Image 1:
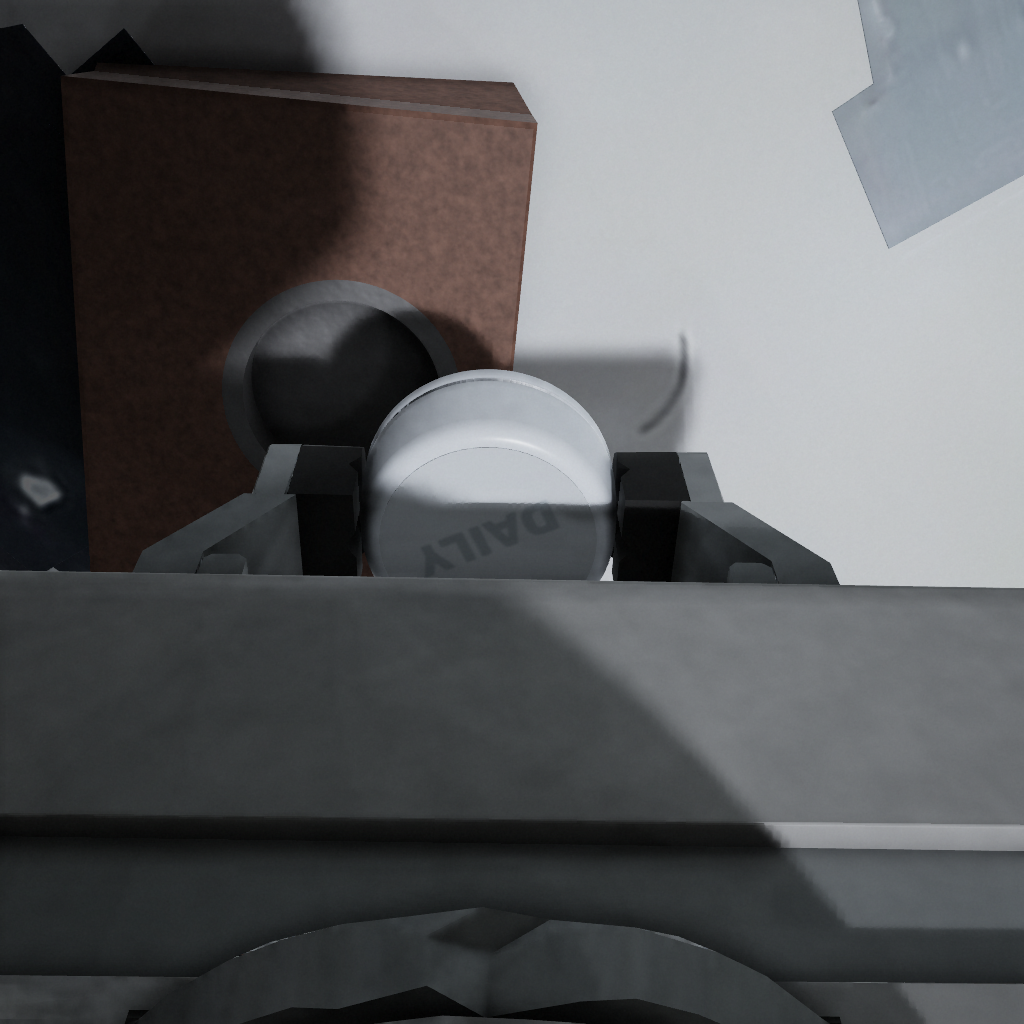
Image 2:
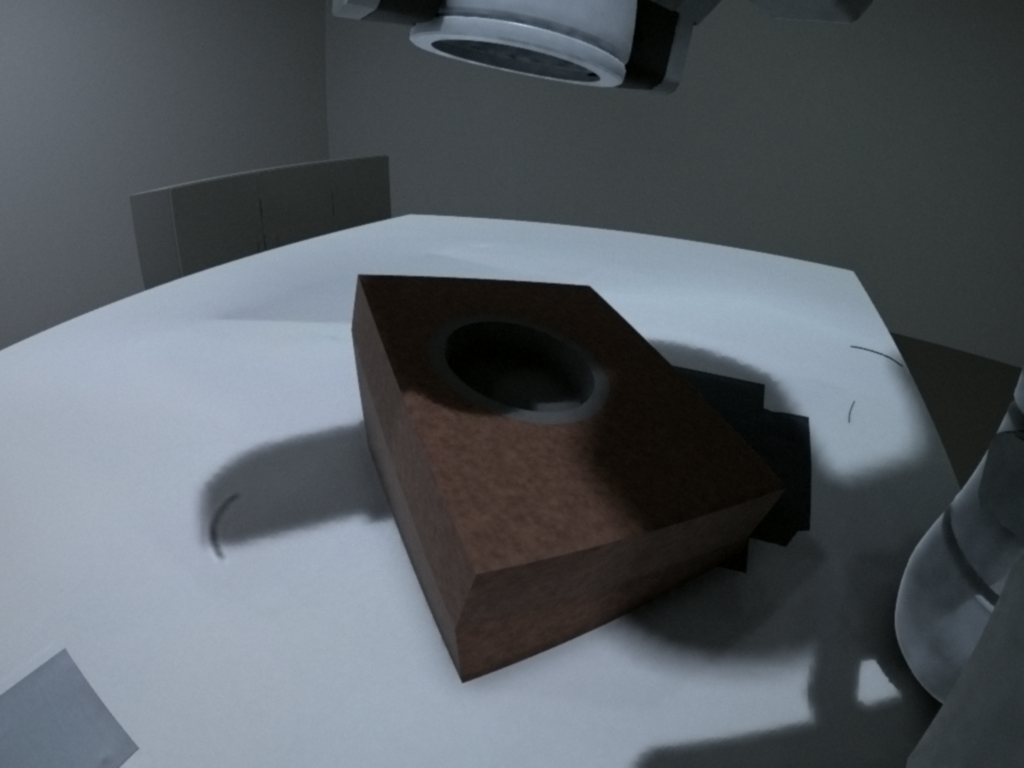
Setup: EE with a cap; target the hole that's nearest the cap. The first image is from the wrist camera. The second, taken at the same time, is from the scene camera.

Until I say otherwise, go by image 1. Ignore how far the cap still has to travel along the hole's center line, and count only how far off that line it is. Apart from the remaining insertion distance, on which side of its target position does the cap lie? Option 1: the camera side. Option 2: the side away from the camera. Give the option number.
1
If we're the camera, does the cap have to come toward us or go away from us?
away from us
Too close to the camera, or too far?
Too close.
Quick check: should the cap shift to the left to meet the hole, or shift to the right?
It should shift to the left.
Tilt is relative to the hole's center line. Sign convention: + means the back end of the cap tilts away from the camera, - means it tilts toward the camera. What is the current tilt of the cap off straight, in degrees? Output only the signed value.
+8
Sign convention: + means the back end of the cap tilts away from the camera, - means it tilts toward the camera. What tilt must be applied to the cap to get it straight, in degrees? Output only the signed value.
-8
